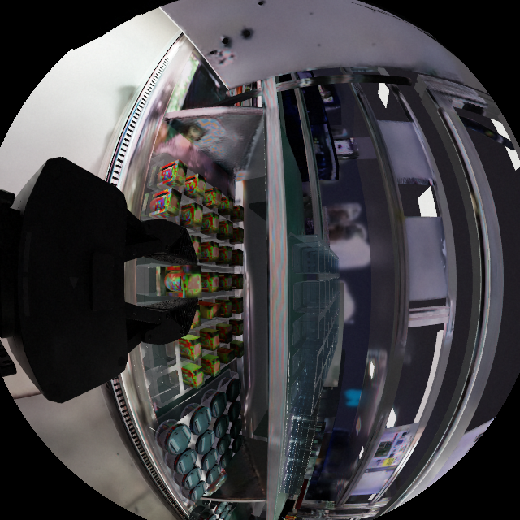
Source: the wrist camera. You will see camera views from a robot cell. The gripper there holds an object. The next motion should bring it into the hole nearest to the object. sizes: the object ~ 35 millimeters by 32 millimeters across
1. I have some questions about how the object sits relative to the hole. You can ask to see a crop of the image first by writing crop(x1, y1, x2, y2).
crop(100, 200, 210, 310)
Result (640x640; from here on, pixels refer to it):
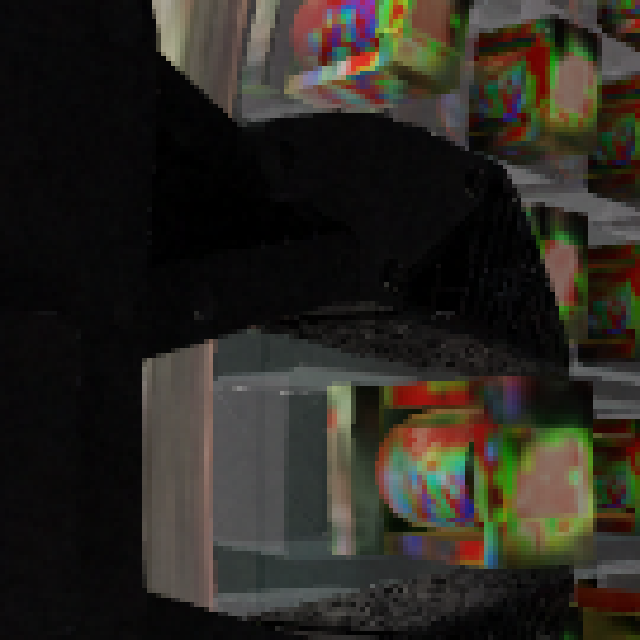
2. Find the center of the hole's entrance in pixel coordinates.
[359, 466]
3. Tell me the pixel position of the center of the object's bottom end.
[391, 468]
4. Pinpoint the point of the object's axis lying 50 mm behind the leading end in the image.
[542, 472]
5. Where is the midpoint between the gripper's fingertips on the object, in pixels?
[549, 471]
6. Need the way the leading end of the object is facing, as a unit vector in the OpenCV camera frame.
[-0.86, 0.06, 0.51]
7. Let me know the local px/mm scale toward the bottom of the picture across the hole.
4.6
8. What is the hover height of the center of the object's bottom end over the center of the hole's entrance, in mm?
15.7 mm
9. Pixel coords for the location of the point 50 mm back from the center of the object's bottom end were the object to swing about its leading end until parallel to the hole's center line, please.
[580, 474]
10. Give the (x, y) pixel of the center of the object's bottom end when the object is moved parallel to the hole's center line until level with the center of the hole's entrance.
[342, 466]
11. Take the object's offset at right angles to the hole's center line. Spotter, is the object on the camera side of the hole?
Yes
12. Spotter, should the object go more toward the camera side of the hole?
No
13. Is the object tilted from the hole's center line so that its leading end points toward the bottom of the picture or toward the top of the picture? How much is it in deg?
0°
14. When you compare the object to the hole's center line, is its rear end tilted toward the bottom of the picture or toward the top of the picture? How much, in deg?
0°
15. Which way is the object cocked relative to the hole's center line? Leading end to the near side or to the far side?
far side
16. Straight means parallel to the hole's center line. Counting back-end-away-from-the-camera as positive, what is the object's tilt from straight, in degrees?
-11 degrees
